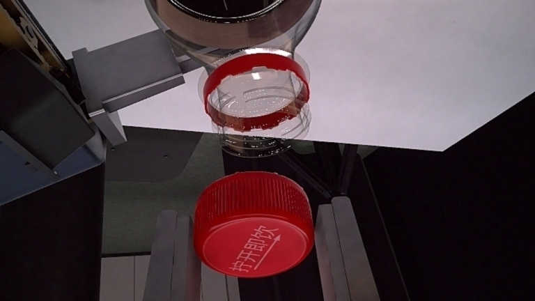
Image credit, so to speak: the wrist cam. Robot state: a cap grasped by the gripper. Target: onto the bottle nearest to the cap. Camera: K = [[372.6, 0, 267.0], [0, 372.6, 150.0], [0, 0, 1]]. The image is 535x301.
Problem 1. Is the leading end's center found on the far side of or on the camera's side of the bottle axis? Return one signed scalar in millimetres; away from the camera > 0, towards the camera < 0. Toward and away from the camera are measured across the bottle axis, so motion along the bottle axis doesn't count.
+7.4
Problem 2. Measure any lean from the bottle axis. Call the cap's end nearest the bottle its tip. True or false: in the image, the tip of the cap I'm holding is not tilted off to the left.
True
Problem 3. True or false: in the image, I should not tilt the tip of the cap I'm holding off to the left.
False
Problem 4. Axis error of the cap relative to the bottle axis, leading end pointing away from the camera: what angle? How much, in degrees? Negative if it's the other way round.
+19
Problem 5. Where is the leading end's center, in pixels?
(252, 209)
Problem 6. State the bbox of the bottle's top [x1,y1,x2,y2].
[217, 108, 309, 158]
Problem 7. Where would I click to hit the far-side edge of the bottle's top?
(266, 157)
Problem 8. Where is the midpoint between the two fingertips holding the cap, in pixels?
(256, 224)
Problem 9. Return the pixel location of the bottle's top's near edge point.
(261, 109)
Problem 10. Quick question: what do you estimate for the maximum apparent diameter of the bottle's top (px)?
93 px
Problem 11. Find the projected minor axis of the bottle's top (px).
47 px
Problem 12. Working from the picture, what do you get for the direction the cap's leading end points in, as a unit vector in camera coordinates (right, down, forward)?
[-0.07, -0.68, 0.73]
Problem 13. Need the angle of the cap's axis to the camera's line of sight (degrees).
52°
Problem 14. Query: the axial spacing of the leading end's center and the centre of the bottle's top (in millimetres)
17.2 mm
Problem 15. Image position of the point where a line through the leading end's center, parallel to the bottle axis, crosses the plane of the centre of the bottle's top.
(244, 152)
